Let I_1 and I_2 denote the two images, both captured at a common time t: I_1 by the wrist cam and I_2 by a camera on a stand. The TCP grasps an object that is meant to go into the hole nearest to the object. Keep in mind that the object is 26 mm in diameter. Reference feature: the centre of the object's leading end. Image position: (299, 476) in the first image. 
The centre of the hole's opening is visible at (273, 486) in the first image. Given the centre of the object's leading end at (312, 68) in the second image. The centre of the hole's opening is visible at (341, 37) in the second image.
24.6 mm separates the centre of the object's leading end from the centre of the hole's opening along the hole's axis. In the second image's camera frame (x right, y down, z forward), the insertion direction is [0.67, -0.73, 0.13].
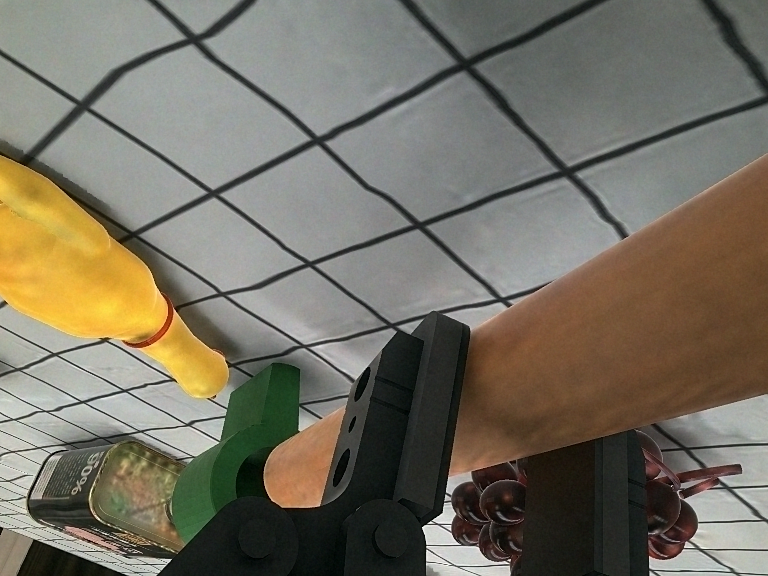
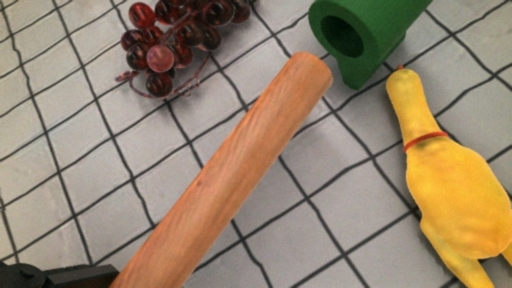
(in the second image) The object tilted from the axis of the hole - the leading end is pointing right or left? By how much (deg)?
Left, 5°

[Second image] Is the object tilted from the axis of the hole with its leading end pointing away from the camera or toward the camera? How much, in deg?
Away, 8°

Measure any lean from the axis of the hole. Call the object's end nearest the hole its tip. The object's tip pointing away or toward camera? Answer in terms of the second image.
away
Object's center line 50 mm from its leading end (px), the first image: (343, 457)
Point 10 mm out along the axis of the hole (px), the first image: (283, 482)
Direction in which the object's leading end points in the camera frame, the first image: [-0.35, 0.31, 0.88]
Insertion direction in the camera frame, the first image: [-0.48, 0.34, 0.81]
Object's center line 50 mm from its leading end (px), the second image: (258, 139)
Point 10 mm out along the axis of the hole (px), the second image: (329, 50)
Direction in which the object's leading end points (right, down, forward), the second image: [0.59, -0.77, 0.26]
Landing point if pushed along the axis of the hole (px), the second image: (341, 37)
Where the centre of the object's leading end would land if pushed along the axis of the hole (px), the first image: (273, 486)
